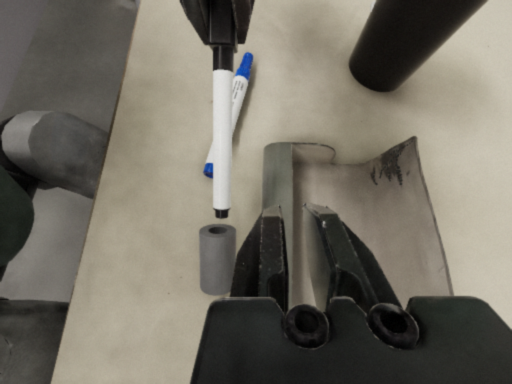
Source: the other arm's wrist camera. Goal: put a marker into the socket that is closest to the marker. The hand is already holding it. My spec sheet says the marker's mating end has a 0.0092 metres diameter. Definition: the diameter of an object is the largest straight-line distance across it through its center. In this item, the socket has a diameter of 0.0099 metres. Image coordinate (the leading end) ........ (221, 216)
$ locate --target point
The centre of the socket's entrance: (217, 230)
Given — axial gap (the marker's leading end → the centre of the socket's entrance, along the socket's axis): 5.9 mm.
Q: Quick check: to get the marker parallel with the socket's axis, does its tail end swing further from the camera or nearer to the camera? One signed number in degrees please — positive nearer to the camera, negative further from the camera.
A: 0
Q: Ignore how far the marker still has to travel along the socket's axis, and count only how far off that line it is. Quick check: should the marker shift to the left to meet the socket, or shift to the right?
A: It should shift to the left.
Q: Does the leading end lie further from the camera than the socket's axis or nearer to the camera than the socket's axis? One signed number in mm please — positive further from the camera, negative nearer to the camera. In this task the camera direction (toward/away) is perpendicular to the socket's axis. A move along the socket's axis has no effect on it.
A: 4.6
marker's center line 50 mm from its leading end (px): (222, 119)
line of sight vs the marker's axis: 71°
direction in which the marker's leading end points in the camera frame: [-0.04, 0.97, 0.23]
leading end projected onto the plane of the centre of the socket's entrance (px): (221, 226)
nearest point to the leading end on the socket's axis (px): (217, 219)
